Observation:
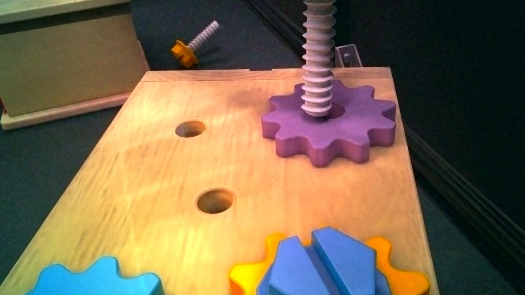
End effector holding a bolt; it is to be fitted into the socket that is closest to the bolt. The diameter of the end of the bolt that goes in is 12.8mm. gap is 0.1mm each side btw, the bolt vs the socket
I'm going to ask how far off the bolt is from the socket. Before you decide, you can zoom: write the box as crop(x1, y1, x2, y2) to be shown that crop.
crop(240, 0, 440, 200)
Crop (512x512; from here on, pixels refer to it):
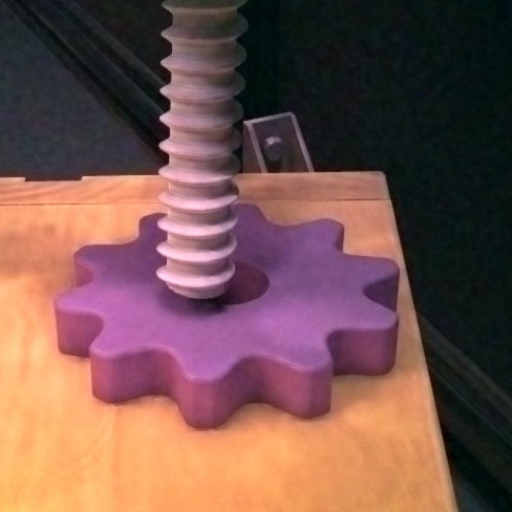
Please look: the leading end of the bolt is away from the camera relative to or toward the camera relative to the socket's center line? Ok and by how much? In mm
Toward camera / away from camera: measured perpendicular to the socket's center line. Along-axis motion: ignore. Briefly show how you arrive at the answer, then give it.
Leading end at [192, 285], socket at [226, 282]
Gap along the axis ≈ 2.9 mm
Pushed straight in, it lands at [192, 301]
Its miss has a component of 18.8 px toward the camera
Scale that way ≈ 3.33 px/mm
Offset = 18.8 / 3.33 = 5.6 mm
So: Toward, 5.6 mm
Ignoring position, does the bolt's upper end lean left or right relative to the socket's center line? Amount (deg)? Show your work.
Leading end at [192, 285]
30 mm back along its center line: [199, 90]
If it were straight, that would be at [189, 98]
The difference has a component of 9.8 px right
At about 7.2 px/mm, that's 9.8 / 7.2 = 1.4 mm
Its upper end leans asin(1.4 / 30) = 3° that way, so its leading end points left
So: Right, 3 degrees
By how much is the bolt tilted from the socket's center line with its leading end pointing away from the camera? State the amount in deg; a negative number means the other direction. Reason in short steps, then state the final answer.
If it were straight, the bolt would be seen about 59° from end-on
It's seen about 65° from end-on
Its upper end leans 65 - 59 = 6° away from the camera, so its leading end points toward the camera
So: -6
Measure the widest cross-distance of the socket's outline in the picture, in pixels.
86 px
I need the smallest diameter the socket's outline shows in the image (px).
43 px
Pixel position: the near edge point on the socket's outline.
[226, 304]
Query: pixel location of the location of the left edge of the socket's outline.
[183, 282]
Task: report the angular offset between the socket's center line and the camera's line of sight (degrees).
59 degrees
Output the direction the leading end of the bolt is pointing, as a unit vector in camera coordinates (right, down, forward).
[0.02, 0.88, 0.48]
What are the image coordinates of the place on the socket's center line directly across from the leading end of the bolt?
[226, 265]
